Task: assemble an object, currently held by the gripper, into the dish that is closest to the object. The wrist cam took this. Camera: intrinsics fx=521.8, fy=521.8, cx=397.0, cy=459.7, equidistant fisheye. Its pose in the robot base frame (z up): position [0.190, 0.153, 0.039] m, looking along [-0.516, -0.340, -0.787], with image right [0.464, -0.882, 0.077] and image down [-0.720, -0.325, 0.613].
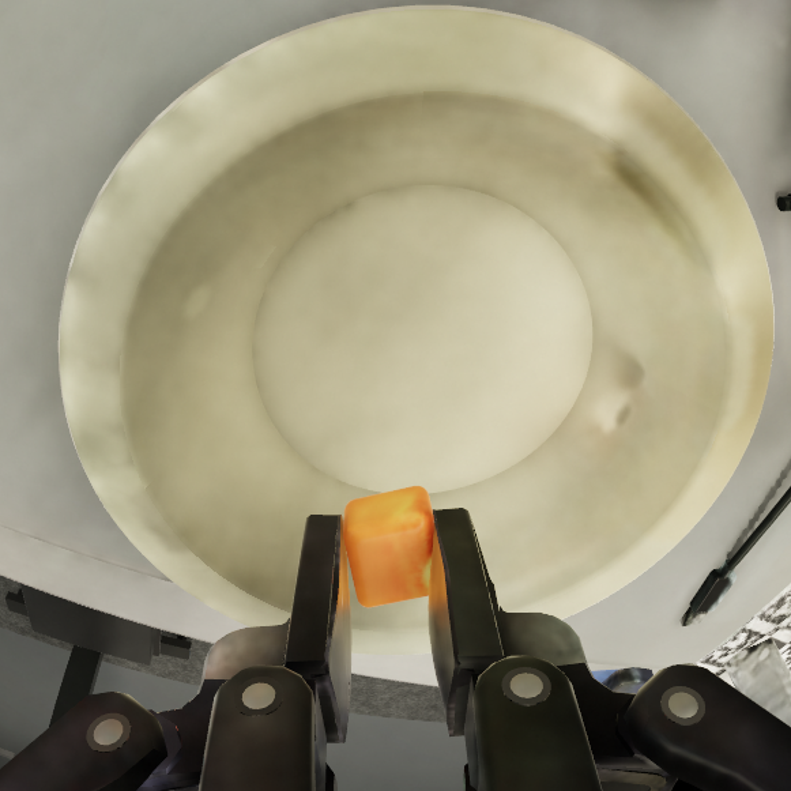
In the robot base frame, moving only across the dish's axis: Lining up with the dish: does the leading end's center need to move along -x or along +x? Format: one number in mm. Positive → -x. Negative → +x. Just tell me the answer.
-17.4
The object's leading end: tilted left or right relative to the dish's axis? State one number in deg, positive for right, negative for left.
1
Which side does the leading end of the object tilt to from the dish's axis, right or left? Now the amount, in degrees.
right, 1°
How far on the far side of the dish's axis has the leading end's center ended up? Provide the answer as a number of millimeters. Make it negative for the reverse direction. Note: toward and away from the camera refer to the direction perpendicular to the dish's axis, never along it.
11.3
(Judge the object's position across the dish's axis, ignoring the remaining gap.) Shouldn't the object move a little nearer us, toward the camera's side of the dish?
Yes
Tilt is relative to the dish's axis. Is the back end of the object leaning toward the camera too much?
Yes
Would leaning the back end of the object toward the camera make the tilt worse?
Yes
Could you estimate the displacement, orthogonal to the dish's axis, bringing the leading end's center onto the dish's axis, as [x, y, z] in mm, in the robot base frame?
[17.4, -4.4, 0.0]
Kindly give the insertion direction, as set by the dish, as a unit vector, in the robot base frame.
[0.00, 0.00, -1.00]
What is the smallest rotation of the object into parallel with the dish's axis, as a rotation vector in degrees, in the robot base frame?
[3, -3, 0]
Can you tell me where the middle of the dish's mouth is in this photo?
(448, 445)
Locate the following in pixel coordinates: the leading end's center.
(391, 528)
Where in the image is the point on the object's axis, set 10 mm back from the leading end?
(394, 563)
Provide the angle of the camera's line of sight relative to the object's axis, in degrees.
41°
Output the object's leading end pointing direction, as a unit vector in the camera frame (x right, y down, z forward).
[-0.05, -0.55, 0.83]
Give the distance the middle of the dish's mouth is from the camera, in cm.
10.4 cm
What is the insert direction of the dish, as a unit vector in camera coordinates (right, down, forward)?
[-0.08, -0.61, 0.79]
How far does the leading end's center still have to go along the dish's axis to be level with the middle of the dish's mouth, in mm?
8.9 mm
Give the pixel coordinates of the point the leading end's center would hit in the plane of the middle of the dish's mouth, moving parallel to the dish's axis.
(388, 498)
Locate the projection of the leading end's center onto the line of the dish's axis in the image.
(455, 474)
